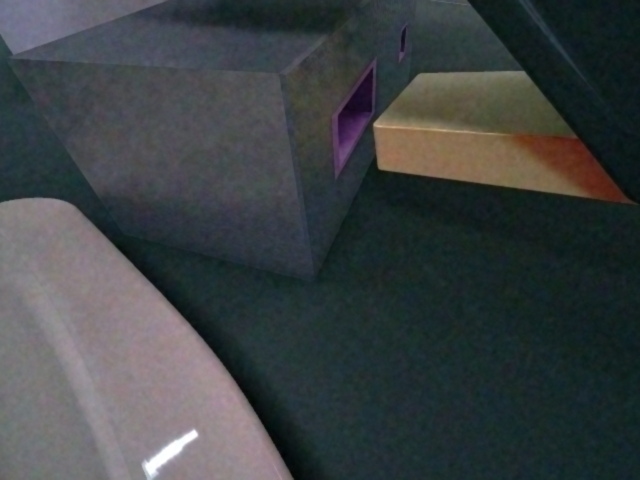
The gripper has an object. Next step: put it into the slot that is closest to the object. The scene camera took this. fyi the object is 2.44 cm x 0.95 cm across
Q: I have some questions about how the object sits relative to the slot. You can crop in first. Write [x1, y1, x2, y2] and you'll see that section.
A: [290, 0, 630, 340]
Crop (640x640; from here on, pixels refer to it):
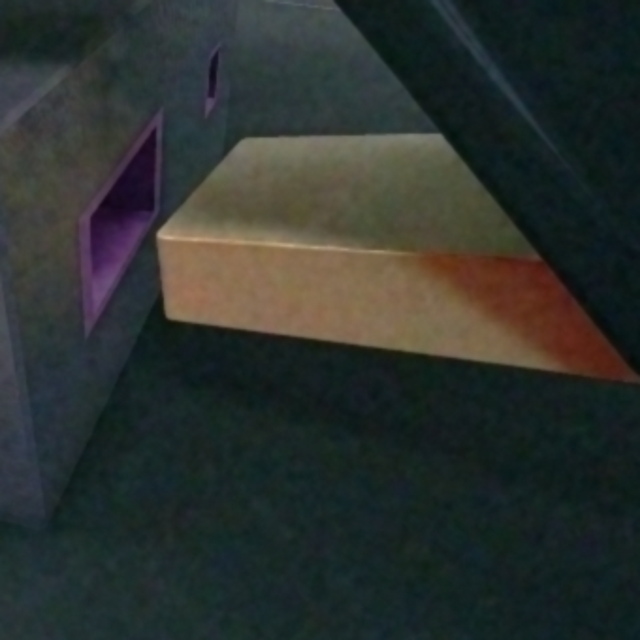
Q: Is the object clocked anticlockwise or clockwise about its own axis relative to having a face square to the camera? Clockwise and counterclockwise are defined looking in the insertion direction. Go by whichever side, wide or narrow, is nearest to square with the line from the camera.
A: Anticlockwise
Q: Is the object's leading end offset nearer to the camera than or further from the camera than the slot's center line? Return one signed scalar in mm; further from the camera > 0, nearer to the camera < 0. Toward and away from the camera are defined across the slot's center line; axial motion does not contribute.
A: 0.2
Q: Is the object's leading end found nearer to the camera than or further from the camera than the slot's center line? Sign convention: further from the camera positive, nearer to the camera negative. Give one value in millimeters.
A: 0.2
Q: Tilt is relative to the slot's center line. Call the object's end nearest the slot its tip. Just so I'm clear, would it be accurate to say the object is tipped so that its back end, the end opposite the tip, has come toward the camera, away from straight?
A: Yes
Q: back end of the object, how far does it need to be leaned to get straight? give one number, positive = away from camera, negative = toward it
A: +13°
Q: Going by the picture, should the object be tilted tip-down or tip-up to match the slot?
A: tip-up
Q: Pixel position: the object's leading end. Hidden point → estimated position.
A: [204, 224]
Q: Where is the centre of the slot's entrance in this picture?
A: [127, 214]
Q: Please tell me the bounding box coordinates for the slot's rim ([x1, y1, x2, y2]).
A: [89, 124, 156, 315]
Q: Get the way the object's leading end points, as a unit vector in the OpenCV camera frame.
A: [-0.83, -0.23, 0.51]
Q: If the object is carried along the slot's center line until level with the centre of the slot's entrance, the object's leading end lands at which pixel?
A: [127, 217]
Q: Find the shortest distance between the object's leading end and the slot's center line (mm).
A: 0.4 mm
